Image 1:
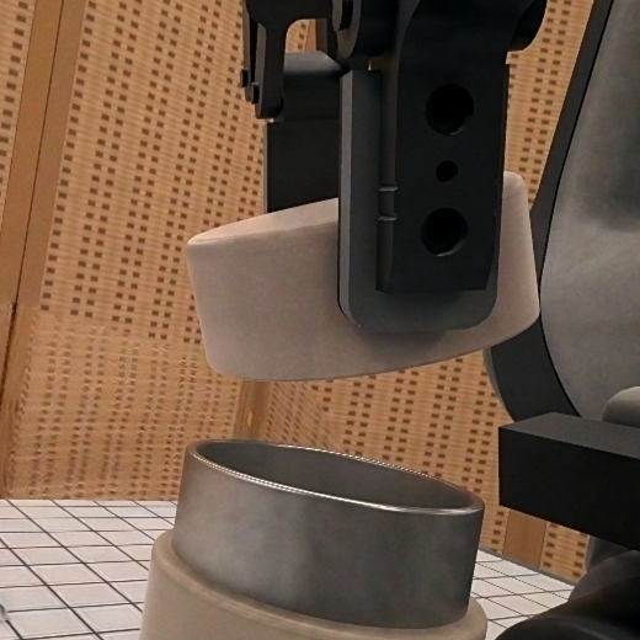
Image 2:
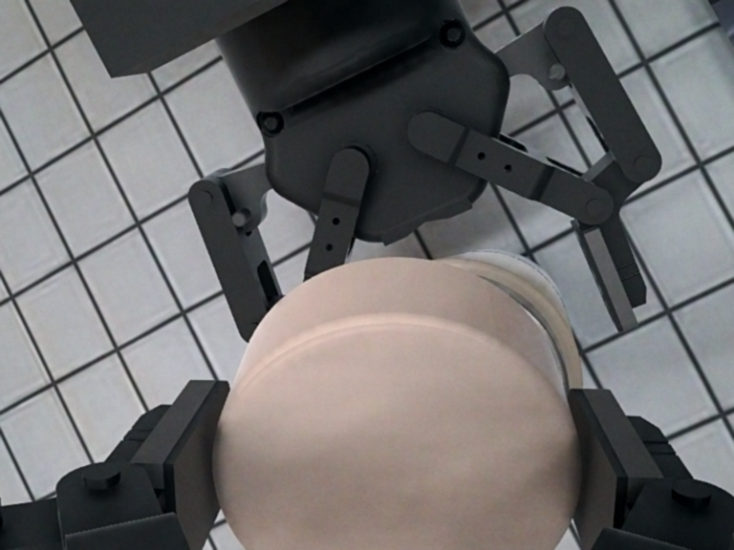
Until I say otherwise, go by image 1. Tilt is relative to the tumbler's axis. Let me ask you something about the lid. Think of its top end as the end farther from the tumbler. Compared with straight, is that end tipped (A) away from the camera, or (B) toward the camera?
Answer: B
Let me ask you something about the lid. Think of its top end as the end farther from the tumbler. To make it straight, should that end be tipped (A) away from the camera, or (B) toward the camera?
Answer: A
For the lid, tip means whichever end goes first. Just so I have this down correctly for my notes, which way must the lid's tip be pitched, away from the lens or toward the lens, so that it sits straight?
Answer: Toward
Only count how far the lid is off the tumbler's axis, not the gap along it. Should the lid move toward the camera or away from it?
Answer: toward
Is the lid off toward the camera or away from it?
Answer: away
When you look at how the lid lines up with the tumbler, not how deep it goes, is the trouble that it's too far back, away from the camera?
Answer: Yes
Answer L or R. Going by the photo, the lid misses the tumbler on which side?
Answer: R
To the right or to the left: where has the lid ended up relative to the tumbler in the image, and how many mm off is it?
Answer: To the right, 2 mm
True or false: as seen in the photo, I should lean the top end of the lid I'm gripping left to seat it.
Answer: False
